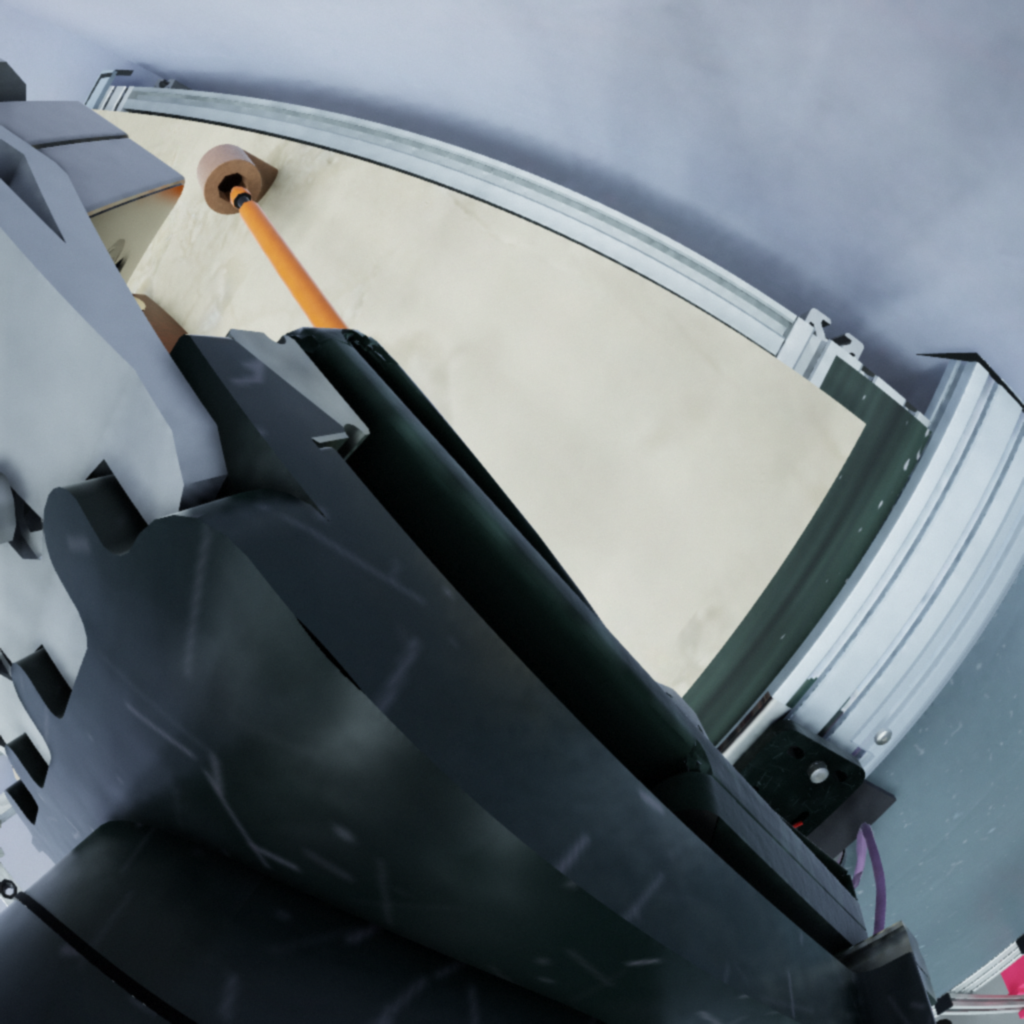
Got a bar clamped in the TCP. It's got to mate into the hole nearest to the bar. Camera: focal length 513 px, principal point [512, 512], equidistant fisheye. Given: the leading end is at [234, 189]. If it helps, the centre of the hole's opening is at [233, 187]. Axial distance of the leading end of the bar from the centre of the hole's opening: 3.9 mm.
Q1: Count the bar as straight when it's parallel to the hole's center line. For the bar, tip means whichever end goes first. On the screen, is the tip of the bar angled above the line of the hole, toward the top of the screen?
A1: Yes
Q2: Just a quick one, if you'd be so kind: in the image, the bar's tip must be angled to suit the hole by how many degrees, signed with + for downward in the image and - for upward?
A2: +9.1°
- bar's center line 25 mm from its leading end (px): [249, 210]
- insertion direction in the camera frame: [-0.56, -0.74, 0.38]
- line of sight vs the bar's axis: 29.7 degrees
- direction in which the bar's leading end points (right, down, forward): [-0.60, -0.77, 0.22]
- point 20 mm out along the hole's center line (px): [239, 199]
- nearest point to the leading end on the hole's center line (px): [234, 189]
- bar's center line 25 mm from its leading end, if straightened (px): [243, 205]
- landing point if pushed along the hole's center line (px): [233, 187]
